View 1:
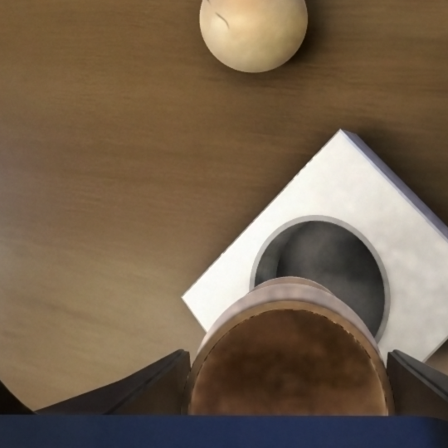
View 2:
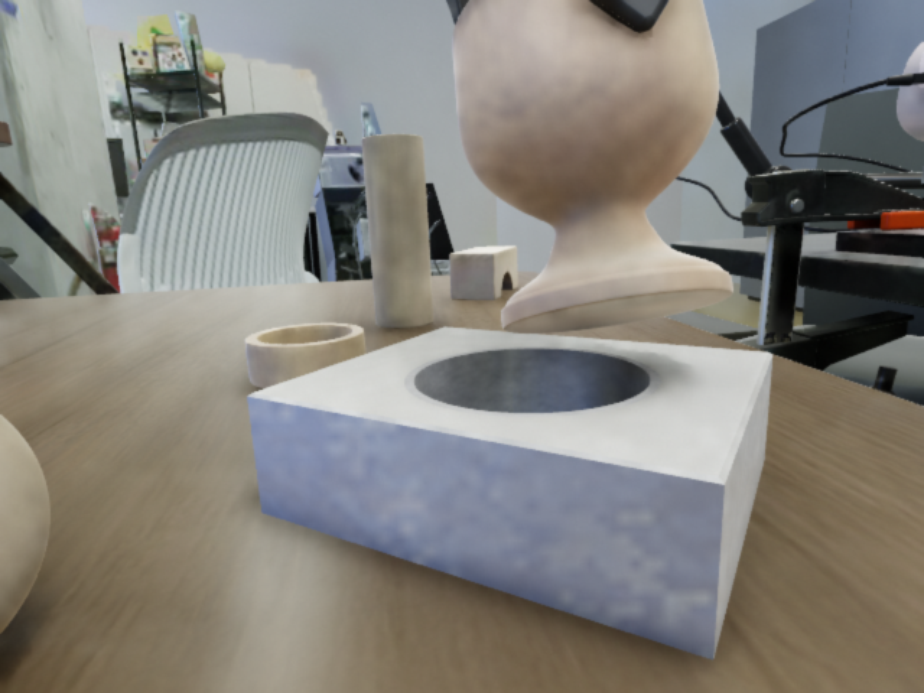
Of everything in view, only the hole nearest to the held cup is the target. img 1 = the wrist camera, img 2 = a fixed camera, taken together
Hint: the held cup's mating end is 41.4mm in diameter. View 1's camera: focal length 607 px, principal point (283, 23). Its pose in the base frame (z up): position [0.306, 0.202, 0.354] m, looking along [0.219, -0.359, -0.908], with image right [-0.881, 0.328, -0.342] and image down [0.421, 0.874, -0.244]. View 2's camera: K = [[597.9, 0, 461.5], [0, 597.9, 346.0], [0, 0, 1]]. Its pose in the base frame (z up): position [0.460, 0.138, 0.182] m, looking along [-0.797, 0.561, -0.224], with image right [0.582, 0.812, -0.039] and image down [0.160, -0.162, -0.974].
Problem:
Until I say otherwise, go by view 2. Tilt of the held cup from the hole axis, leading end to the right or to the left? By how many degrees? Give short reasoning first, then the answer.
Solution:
Leading end at (613, 315)
50 mm back along its center line: (574, 61)
If it were straight, that would be at (618, 20)
The difference has a component of 40.1 px to the left
At about 5.7 px/mm, that's 40.1 / 5.7 = 7.0 mm
Its back end leans asin(7.0 / 50) = 8° that way, so its leading end points to the right
Answer: Right, 8 deg

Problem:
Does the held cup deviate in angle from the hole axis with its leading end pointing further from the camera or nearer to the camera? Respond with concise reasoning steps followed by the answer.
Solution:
If it were straight, the held cup would be seen about 80° from end-on
It's seen about 97° from end-on
Its back end leans 97 - 80 = 17° further from the camera, so its leading end points nearer to the camera
Answer: Nearer

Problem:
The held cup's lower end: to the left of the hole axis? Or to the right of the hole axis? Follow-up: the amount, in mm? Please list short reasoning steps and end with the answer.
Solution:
Leading end at (613, 315), hole at (529, 374)
Gap along the axis ≈ 11.3 mm
Pushed straight in, it lands at (612, 373)
Its miss has a component of 83.0 px to the right
Scale that way ≈ 5.32 px/mm
Offset = 83.0 / 5.32 = 15.6 mm
Answer: Right, 15.6 mm
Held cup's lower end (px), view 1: (289, 348)
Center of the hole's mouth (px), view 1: (316, 292)
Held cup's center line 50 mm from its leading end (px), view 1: (288, 405)
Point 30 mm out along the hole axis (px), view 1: (285, 308)
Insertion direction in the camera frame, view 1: [0.34, 0.24, 0.91]
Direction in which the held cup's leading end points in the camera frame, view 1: [0.01, 0.26, 0.97]
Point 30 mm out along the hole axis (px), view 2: (526, 215)
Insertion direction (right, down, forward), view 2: [0.04, 0.97, 0.22]
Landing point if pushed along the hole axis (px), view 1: (301, 340)
